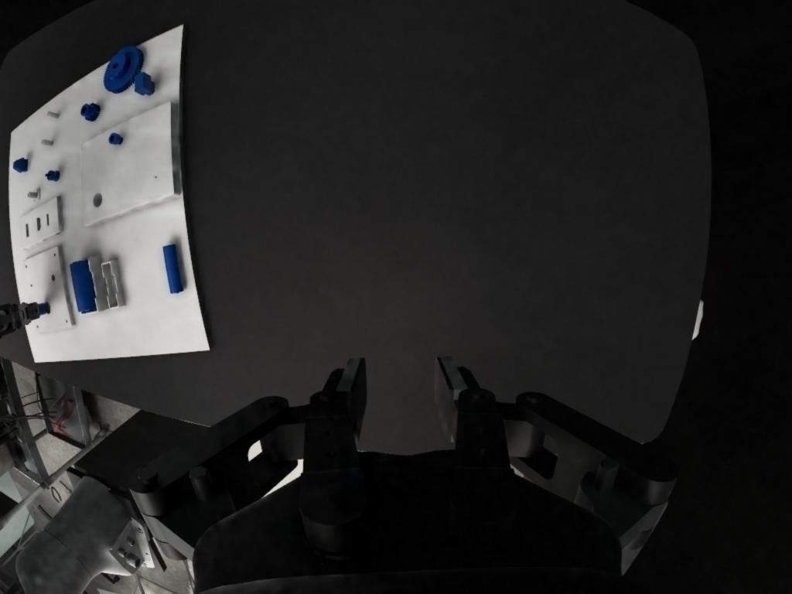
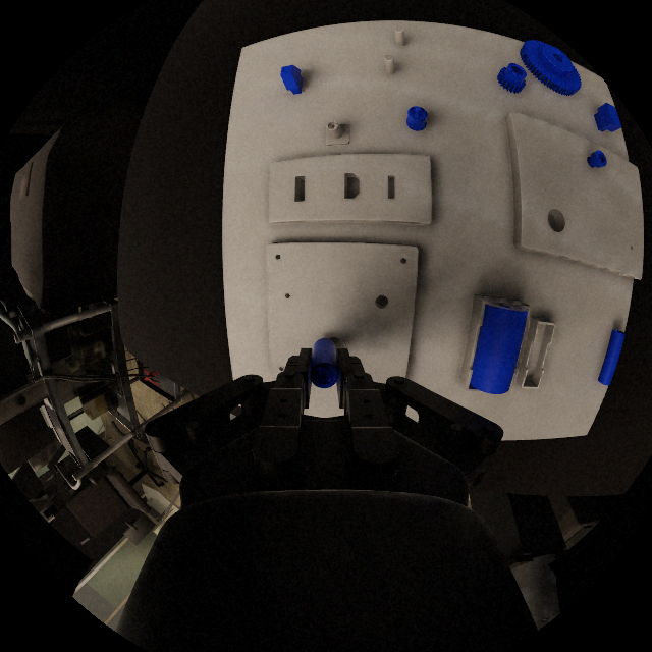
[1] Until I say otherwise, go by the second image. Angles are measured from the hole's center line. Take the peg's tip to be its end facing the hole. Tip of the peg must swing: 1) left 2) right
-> 2

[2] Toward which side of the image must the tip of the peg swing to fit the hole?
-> Right

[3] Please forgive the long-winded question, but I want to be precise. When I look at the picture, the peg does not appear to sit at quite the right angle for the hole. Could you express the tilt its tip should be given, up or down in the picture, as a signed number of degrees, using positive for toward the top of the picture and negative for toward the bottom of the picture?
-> +2°

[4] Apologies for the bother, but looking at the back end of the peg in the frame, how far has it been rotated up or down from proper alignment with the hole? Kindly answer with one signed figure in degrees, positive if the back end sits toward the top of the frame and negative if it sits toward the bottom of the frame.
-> +2°

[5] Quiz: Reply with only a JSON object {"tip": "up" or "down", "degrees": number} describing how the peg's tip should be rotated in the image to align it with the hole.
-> {"tip": "up", "degrees": 2}

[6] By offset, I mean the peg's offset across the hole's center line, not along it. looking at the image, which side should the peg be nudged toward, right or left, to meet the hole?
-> right

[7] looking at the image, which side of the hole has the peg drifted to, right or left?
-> left
